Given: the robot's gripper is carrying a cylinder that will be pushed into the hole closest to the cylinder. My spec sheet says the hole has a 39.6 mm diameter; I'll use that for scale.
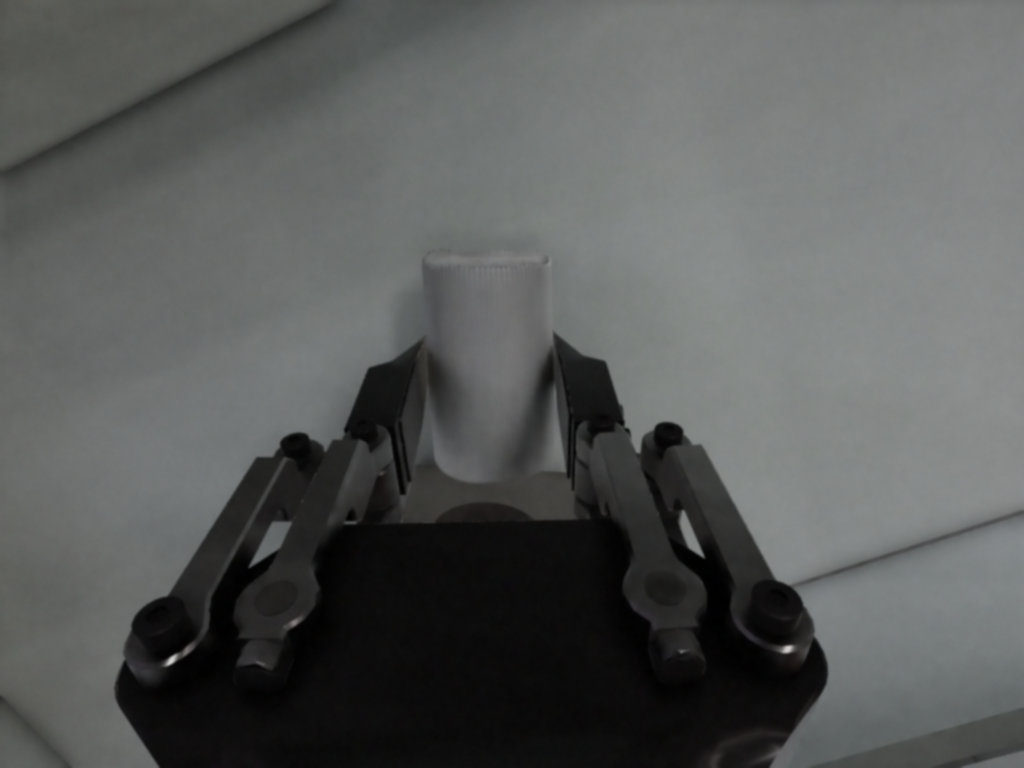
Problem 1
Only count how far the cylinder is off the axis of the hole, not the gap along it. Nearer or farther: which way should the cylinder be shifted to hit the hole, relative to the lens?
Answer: Farther

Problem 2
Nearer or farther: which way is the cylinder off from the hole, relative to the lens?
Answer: Nearer

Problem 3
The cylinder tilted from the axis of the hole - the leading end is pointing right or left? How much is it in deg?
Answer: right, 6°

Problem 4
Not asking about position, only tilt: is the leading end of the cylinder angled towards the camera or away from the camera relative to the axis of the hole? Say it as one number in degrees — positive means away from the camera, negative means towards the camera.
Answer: -1

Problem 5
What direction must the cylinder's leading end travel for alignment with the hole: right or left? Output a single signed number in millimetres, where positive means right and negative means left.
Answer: -0.4
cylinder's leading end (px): (494, 457)
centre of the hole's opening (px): (487, 534)
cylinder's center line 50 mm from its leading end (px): (487, 301)
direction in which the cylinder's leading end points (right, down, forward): [0.03, 0.94, 0.34]
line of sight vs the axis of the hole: 54°
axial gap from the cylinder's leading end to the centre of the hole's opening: 30.8 mm
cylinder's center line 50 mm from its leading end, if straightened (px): (506, 303)
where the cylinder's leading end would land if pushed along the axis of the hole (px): (488, 538)
